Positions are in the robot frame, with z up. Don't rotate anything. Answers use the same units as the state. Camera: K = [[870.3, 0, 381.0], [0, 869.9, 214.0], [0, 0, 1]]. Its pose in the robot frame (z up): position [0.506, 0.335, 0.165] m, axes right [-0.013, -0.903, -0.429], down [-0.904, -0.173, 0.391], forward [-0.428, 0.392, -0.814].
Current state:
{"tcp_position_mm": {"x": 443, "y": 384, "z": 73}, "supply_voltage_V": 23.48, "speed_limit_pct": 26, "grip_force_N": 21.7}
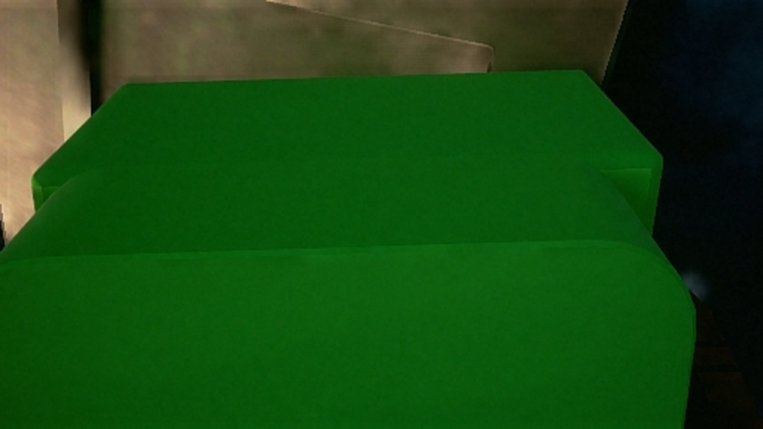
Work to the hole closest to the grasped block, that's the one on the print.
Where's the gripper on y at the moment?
384
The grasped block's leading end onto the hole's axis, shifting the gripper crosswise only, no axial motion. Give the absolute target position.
{"x": 449, "y": 402, "z": 79}
